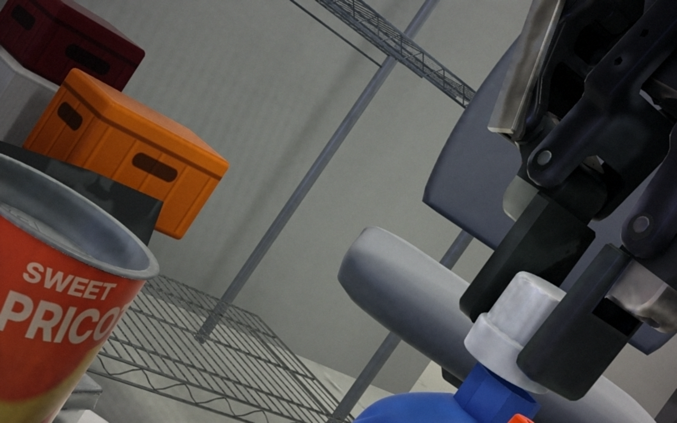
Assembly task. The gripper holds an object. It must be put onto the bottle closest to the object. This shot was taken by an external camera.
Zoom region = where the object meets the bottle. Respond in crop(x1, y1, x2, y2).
crop(410, 243, 590, 423)
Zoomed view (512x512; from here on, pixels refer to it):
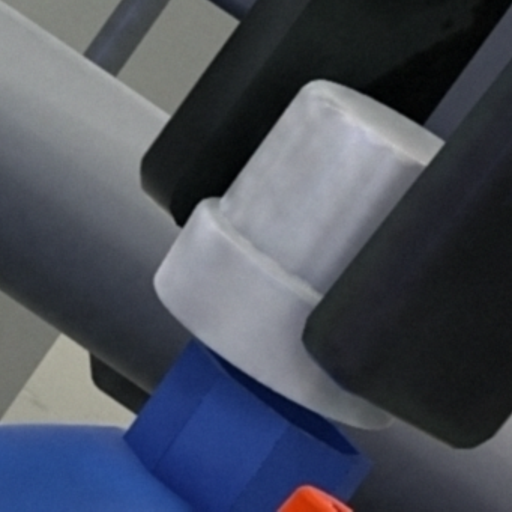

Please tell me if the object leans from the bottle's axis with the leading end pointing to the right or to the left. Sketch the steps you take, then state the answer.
Leading end at (269, 352)
20 mm back along its center line: (384, 166)
If it were straight, that would be at (397, 171)
The difference has a component of 13.6 px to the left
At about 11.44 px/mm, that's 13.6 / 11.44 = 1.2 mm
Its back end leans asin(1.2 / 20) = 3° that way, so its leading end points to the right
Answer: right

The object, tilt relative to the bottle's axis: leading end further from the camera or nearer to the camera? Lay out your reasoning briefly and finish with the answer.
If it were straight, the object would be seen about 83° from end-on
It's seen about 76° from end-on
Its back end leans 83 - 76 = 7° nearer to the camera, so its leading end points further from the camera
Answer: further

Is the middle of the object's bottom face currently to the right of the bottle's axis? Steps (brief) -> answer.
Leading end at (269, 352), bottle at (283, 400)
Gap along the axis ≈ 2.9 mm
Pushed straight on, it lands at (251, 378)
Its miss has a component of 38.0 px to the left
Scale that way ≈ 11.34 px/mm
Offset = 38.0 / 11.34 = 3.4 mm
Answer: no

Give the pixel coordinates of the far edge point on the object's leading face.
(287, 327)

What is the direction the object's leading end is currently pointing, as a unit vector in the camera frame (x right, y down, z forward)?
[-0.48, 0.86, 0.19]

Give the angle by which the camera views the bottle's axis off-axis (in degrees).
83°

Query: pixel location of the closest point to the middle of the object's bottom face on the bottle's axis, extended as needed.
(301, 374)
